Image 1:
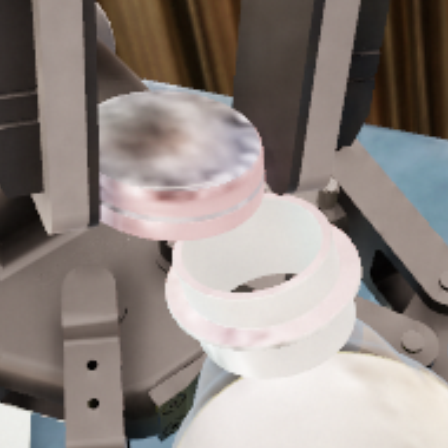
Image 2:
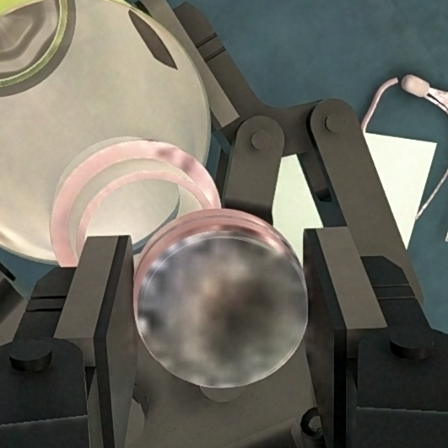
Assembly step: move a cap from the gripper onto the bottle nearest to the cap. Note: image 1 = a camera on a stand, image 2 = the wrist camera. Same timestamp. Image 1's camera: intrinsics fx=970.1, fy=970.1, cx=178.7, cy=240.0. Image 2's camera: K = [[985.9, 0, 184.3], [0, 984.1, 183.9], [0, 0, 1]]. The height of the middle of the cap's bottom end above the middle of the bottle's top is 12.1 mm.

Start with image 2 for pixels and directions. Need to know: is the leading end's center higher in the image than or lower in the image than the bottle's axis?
Lower
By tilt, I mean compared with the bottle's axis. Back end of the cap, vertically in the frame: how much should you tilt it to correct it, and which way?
3°, down
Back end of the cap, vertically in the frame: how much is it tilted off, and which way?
3°, up
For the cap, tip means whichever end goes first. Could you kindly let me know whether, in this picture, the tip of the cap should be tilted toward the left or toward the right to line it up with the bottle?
The tip should be tilted toward the left.
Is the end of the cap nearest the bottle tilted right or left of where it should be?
right
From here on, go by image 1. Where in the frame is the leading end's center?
(169, 182)
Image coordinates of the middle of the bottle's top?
(250, 242)
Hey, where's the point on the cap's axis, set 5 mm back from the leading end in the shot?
(170, 154)
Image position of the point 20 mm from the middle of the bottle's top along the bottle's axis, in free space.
(227, 136)
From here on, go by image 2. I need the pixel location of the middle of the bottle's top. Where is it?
(148, 239)
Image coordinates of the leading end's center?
(218, 290)
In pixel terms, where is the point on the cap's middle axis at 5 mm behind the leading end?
(218, 302)
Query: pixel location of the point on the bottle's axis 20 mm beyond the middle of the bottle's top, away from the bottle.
(175, 286)
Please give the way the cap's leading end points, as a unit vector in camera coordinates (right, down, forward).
[0.03, -0.28, 0.96]
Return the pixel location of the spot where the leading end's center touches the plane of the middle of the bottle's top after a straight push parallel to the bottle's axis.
(199, 261)
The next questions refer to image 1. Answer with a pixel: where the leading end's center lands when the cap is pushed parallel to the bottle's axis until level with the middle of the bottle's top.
(186, 243)
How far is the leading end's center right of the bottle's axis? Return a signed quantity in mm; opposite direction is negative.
-10
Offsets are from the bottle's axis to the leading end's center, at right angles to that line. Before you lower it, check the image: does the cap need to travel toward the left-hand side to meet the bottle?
No
